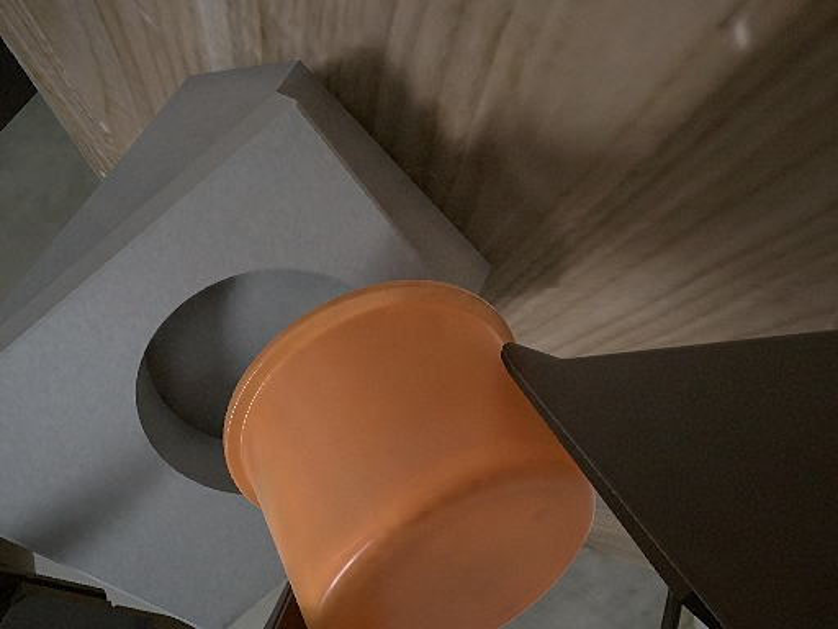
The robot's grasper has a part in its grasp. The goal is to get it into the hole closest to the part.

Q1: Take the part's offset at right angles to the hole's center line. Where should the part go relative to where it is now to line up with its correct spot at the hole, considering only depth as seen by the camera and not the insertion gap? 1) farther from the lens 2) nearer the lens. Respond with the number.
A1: 1

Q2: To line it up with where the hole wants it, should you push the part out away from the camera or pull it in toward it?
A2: Push out

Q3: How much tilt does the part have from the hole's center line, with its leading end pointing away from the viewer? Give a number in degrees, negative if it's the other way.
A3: -10

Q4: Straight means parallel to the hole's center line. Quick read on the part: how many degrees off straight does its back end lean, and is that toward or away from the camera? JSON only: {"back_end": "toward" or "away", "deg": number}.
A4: {"back_end": "away", "deg": 10}

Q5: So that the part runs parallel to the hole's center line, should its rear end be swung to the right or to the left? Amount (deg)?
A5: 2° left

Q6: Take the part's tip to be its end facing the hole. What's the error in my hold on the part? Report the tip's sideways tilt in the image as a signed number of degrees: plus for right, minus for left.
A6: -2°
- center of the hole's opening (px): (280,391)
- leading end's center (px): (382,412)
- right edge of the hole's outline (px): (400,347)
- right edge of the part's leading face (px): (514,357)
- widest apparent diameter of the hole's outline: 270 px
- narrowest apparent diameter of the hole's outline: 223 px
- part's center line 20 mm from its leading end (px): (421,486)
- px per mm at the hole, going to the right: 4.1
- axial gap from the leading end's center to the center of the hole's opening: 31 mm
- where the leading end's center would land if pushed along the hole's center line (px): (348,344)
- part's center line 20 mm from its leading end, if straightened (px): (414,475)
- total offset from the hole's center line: 21 mm
